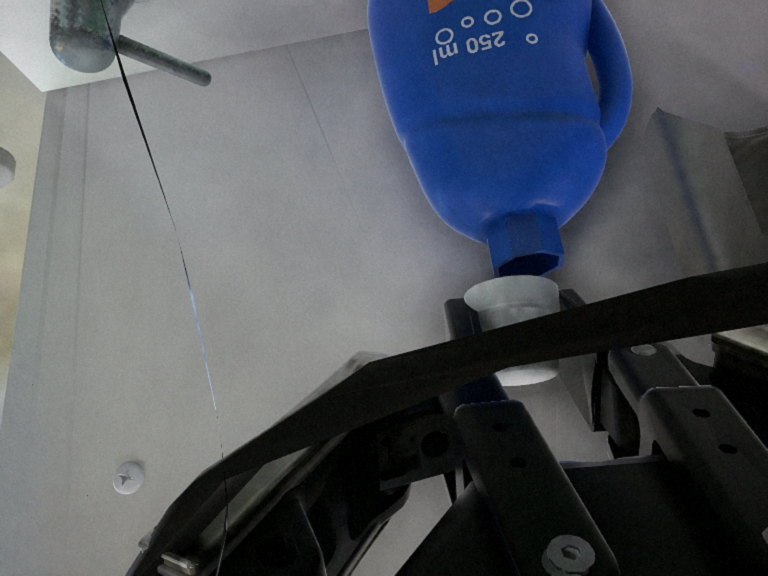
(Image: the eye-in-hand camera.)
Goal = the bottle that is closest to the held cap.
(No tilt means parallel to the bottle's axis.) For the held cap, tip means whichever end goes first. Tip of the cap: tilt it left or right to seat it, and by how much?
Left by 3°

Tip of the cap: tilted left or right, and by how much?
Right by 3°

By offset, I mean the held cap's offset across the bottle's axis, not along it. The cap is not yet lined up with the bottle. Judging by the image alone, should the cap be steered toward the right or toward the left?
Toward the right

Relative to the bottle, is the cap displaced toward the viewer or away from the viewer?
Away from the viewer

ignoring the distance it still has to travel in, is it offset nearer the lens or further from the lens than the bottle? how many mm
further from the lens, 1 mm
